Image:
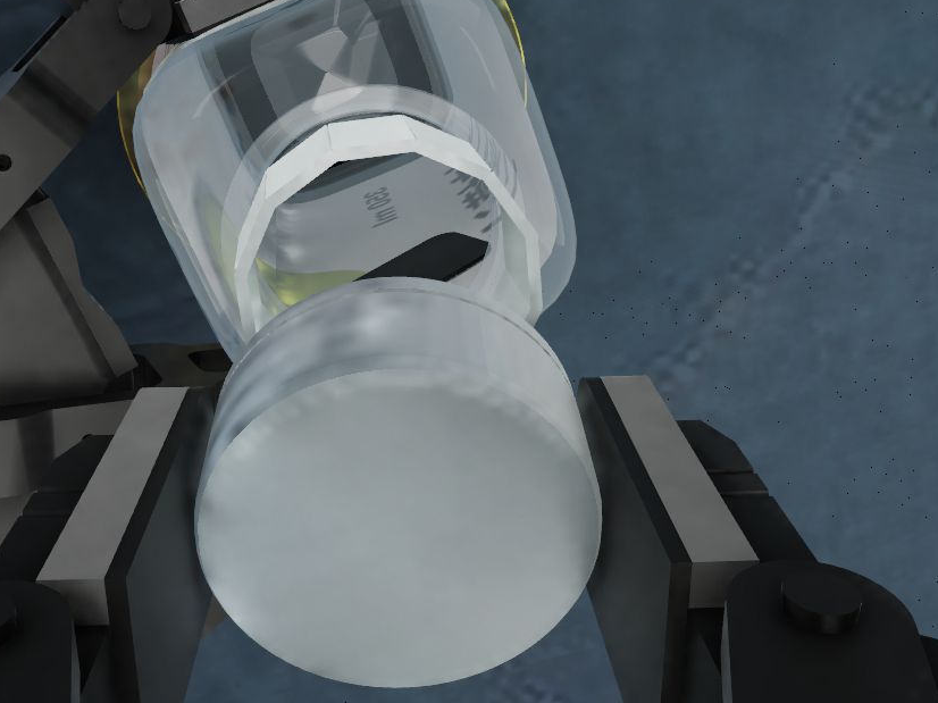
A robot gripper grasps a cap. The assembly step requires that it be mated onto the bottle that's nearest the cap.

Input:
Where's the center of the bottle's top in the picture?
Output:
[391, 292]
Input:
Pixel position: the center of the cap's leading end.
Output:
[397, 437]
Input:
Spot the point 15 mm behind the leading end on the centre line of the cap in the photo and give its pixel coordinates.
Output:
[398, 523]
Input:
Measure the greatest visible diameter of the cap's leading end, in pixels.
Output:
361 px
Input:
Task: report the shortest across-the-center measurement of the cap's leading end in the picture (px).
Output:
302 px
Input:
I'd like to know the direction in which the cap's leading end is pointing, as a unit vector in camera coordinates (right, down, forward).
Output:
[-0.01, -0.43, 0.90]
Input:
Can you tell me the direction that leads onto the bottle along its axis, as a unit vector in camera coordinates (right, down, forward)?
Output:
[-0.11, -0.32, 0.94]
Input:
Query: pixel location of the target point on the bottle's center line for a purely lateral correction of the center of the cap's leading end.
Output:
[395, 306]
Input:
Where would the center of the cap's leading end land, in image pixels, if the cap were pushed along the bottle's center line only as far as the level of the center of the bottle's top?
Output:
[392, 419]
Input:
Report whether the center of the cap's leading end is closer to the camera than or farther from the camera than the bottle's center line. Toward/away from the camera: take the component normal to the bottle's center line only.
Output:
Farther
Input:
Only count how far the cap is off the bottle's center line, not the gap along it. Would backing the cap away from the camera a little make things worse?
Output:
Yes
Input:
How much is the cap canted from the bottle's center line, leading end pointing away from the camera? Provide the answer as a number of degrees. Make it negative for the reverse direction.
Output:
-5
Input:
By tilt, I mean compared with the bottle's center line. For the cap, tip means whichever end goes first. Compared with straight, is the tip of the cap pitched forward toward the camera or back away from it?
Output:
The tip is pitched forward toward the camera.
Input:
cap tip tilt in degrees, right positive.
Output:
7
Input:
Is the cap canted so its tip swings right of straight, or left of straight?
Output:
Right
